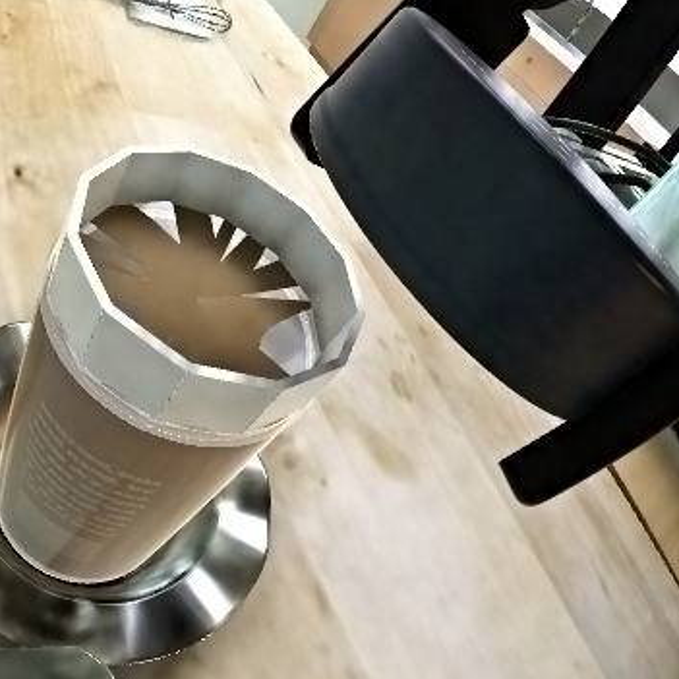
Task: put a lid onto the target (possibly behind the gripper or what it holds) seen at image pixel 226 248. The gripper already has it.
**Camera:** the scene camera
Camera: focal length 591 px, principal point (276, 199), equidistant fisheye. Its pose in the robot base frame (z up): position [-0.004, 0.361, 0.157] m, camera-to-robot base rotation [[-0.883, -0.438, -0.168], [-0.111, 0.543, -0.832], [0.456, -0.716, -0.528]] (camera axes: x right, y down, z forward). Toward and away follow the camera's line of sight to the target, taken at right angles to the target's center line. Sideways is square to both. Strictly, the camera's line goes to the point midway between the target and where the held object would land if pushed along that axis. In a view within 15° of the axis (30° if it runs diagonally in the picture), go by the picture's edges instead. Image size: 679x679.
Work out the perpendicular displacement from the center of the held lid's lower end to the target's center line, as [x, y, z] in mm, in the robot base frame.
[24.6, -6.6, 0.0]
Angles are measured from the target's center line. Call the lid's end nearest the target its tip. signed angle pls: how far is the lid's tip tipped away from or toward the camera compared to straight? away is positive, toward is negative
-8°
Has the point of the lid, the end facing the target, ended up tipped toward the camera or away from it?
Toward the camera
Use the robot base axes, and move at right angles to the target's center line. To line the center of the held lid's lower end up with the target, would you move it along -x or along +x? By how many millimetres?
24.6 mm +x
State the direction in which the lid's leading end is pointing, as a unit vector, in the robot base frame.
[0.16, 0.08, -0.98]
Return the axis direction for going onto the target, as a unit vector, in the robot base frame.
[0.00, 0.00, -1.00]
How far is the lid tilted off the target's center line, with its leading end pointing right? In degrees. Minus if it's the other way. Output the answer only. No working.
-7
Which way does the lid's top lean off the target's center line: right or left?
right
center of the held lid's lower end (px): (473, 244)
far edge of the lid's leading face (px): (477, 191)
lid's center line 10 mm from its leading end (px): (531, 188)
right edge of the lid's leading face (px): (601, 377)
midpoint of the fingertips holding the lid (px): (406, 314)
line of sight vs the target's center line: 51°
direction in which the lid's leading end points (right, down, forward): [-0.60, 0.68, 0.42]
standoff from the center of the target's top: 22.0 mm
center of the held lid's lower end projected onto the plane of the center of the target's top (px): (375, 349)
